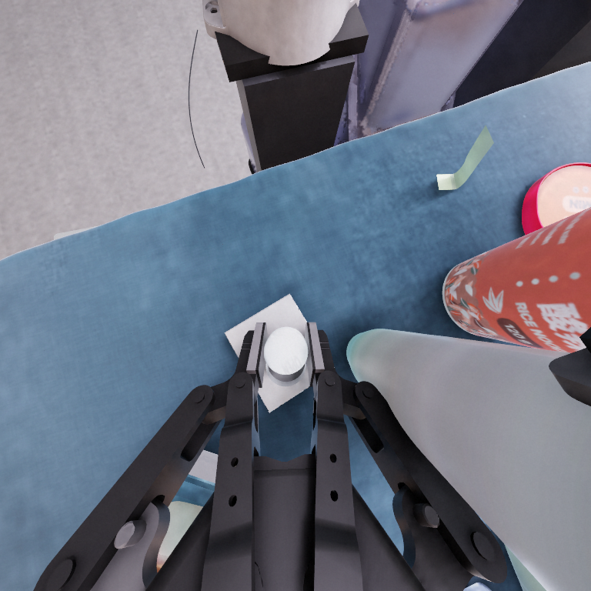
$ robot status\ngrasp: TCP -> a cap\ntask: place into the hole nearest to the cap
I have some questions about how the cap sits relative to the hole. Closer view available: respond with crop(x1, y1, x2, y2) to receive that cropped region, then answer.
crop(230, 280, 370, 420)
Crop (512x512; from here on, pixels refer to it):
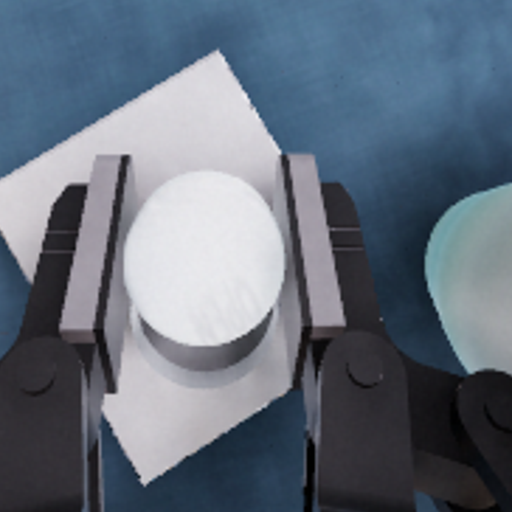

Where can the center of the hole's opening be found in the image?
(204, 312)

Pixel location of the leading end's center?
(205, 244)

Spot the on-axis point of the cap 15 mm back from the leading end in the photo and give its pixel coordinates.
(204, 260)

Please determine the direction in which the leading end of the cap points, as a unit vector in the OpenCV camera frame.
[-0.04, 0.10, 0.99]

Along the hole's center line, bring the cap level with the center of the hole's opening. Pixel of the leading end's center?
(206, 232)

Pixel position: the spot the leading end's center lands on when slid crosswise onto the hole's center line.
(202, 332)

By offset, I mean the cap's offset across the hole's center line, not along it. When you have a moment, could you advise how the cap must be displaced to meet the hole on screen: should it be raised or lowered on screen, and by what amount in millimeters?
Lowered, 17.7 mm

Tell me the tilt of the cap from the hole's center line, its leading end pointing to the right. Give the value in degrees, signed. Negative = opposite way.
-1
